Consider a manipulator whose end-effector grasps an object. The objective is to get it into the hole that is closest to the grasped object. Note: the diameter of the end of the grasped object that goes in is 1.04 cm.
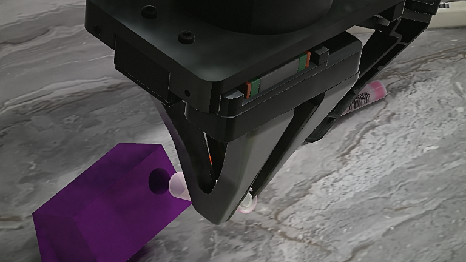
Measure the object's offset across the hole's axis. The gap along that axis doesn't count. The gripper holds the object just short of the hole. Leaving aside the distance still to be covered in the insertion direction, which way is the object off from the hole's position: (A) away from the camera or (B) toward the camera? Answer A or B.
A
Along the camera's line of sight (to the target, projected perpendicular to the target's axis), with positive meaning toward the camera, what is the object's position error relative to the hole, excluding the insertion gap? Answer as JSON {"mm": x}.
{"mm": -3}
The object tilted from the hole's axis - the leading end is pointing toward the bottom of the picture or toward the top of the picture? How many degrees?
Up, 6°
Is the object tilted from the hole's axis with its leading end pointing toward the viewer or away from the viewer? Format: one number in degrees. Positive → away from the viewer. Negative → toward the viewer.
-4
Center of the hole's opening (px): (159, 181)
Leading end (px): (178, 184)
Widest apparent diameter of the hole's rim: 27 px
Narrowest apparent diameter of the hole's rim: 22 px
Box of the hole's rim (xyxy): [148, 167, 170, 195]
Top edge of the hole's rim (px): (160, 167)
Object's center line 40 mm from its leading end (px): (246, 200)
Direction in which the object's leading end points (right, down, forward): [-0.67, -0.12, 0.73]
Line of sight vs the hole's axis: 37°
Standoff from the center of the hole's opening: 9 mm
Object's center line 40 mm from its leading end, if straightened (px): (242, 188)
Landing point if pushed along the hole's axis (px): (165, 183)
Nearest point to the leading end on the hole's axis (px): (172, 182)
